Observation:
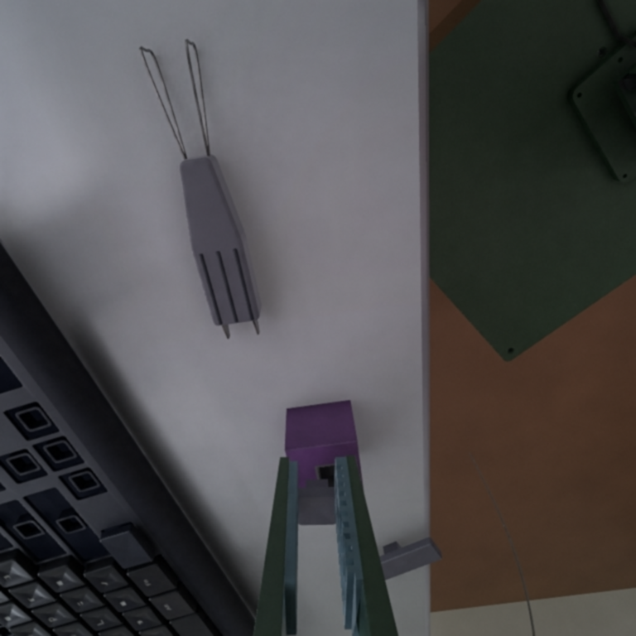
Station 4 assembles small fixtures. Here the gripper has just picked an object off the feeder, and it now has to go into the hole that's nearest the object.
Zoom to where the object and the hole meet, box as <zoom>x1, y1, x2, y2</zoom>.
<zoom>260, 400, 390, 530</zoom>
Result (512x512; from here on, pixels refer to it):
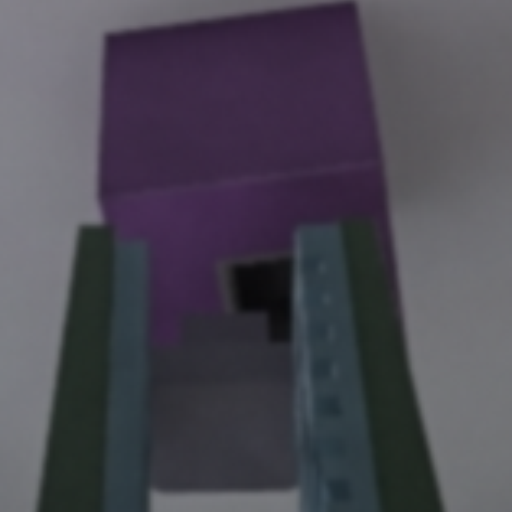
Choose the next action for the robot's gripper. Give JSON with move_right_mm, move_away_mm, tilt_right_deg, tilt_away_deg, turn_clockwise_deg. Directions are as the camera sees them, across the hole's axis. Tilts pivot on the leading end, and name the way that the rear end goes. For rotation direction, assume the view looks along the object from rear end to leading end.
{"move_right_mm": 7.9, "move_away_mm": 3.1, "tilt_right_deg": 0, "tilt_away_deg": 2, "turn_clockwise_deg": -9}
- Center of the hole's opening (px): [296, 302]
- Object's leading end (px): [223, 344]
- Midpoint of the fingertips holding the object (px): [226, 327]
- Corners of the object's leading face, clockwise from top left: [180, 313], [267, 312], [265, 373], [180, 375]
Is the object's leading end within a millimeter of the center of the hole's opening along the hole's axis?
No
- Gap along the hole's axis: 7.3 mm
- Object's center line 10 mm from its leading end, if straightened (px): [226, 429]
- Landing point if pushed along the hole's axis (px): [220, 287]
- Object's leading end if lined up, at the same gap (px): [301, 359]
